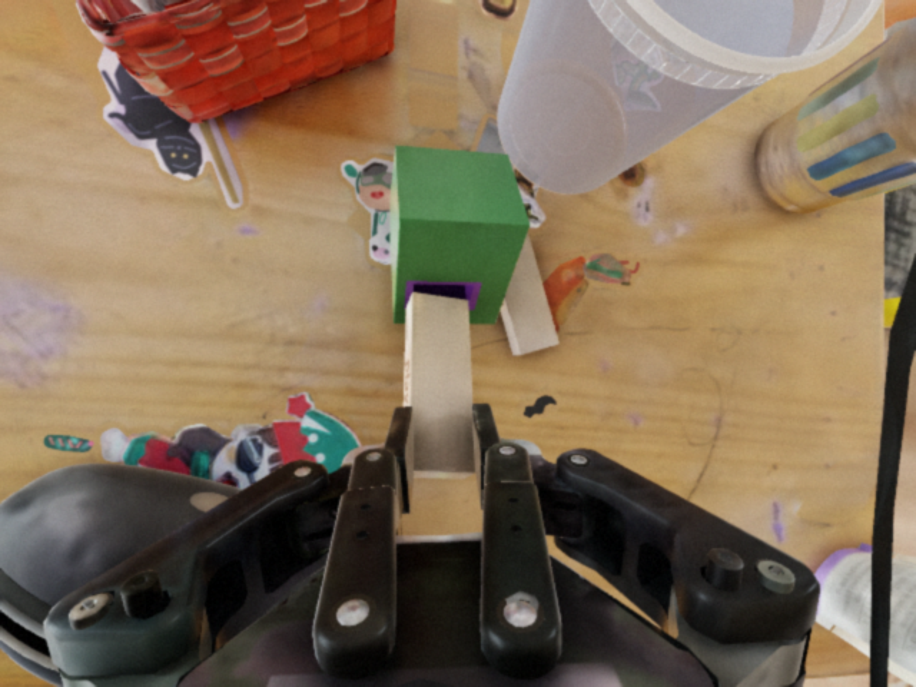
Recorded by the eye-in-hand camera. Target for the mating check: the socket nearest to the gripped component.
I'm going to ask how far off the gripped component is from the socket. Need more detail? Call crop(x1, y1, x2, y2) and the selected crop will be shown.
crop(260, 260, 570, 570)
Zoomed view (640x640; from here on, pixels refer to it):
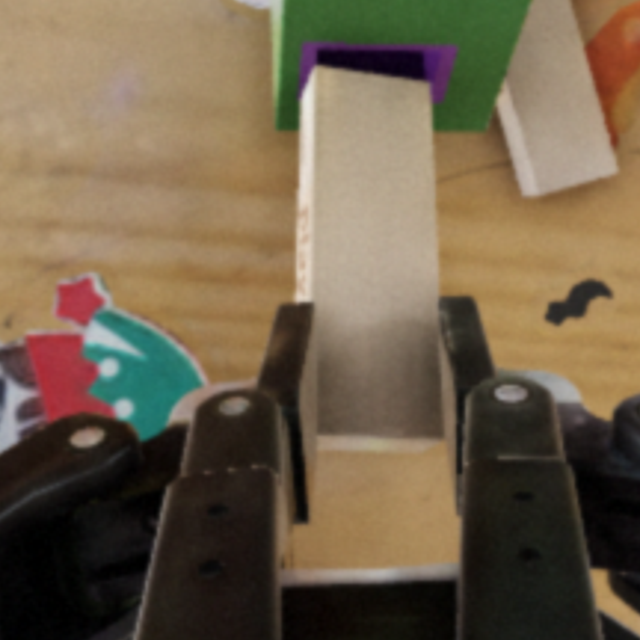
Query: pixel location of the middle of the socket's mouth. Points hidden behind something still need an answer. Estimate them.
[376, 74]
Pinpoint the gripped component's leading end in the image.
[365, 89]
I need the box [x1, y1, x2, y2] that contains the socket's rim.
[312, 48, 442, 97]
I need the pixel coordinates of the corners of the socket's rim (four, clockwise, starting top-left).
[317, 48], [442, 51], [430, 97], [312, 96]
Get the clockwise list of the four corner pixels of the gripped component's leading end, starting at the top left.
[314, 63], [431, 81], [411, 112], [301, 97]
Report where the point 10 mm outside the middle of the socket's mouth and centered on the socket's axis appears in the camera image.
[380, 109]
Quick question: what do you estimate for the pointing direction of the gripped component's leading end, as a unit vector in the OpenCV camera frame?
[-0.03, -0.90, 0.44]
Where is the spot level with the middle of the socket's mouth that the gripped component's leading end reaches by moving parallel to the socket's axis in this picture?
[363, 74]
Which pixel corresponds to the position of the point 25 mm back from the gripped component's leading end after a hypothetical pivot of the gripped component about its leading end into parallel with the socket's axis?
[375, 184]
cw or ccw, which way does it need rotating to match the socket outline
ccw
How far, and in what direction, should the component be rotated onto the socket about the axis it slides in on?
8.3 degrees counterclockwise
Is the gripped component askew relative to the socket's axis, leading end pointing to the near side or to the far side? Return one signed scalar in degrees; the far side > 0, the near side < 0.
-8.7
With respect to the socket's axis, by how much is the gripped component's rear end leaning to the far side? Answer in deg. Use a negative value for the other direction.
8.7
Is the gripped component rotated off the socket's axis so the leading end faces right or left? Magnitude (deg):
5.2° right
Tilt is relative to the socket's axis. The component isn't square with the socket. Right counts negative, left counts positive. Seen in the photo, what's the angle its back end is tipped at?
5.2°
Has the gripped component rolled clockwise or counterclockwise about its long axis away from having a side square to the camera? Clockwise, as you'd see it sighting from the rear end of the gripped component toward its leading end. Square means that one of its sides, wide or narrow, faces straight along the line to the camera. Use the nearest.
clockwise
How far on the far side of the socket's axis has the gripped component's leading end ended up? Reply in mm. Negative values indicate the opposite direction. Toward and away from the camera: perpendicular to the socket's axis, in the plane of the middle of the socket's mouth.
-0.3
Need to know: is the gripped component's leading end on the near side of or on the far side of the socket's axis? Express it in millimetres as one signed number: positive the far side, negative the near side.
-0.3
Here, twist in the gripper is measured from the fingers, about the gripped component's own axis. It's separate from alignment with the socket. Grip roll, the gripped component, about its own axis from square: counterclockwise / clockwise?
clockwise
